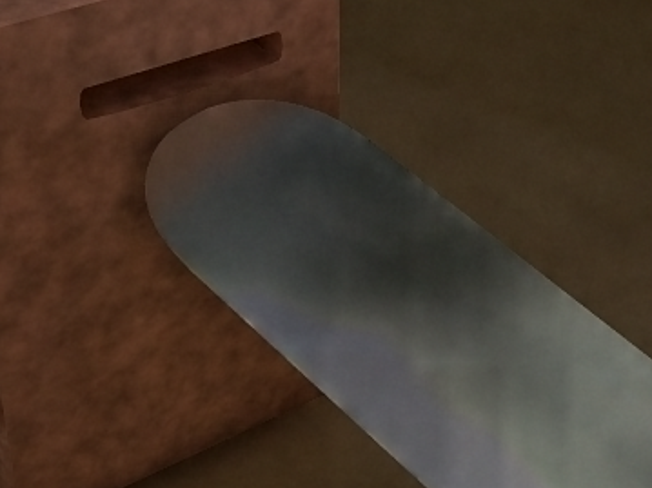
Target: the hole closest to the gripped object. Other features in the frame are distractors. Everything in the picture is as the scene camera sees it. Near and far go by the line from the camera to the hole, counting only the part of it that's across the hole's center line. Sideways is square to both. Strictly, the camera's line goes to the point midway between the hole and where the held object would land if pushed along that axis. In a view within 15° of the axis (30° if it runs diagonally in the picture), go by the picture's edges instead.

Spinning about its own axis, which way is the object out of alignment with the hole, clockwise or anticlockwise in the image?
It's out anticlockwise.
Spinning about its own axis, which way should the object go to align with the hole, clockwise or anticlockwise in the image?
It should go clockwise.
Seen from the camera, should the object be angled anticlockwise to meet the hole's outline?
No
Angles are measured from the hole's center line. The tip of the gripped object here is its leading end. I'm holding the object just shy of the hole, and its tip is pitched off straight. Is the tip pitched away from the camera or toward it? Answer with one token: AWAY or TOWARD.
TOWARD
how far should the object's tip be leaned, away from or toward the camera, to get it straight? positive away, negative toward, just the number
+10°
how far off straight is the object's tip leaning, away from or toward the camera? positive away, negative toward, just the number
-10°
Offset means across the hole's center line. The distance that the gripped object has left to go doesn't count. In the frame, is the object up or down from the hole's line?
It's down from the line in the frame.
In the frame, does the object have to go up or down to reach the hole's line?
It has to go up in the frame.
